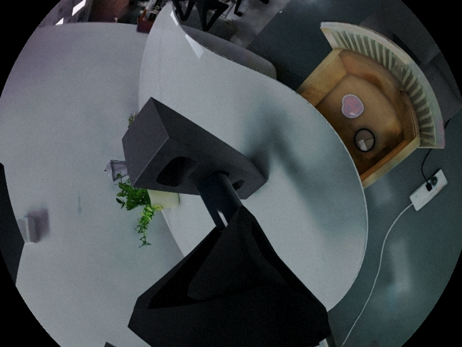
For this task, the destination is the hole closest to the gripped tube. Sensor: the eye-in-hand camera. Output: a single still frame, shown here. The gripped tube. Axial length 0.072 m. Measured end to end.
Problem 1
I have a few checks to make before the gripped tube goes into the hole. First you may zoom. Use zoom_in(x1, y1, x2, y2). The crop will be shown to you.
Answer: zoom_in(140, 140, 240, 240)
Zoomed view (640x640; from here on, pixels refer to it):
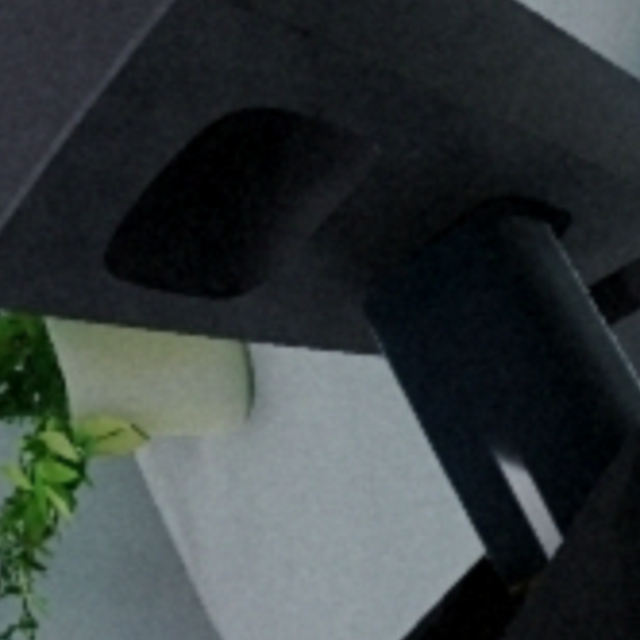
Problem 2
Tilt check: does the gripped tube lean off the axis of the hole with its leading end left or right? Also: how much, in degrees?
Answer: Right, 3 deg
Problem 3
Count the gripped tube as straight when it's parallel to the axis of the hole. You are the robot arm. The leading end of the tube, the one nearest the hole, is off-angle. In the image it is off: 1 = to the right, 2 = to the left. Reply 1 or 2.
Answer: 1
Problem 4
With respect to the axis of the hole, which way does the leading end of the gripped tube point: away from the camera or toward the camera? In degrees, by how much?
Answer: Toward, 7 deg
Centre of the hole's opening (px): [470, 266]
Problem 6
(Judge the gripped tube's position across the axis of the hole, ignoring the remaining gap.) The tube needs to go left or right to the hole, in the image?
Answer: Right
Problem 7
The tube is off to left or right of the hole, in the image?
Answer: Left
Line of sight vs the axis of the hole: 64 deg
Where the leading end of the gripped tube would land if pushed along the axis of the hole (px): [438, 245]
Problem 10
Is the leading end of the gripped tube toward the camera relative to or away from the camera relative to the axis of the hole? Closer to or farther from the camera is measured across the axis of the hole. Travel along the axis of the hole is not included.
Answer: Toward
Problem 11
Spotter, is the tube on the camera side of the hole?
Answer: Yes
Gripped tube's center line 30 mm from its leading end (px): [576, 493]
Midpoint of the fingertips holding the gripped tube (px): [608, 521]
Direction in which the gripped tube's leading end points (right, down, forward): [-0.48, -0.81, 0.33]
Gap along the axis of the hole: 3.2 mm
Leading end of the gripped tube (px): [451, 266]
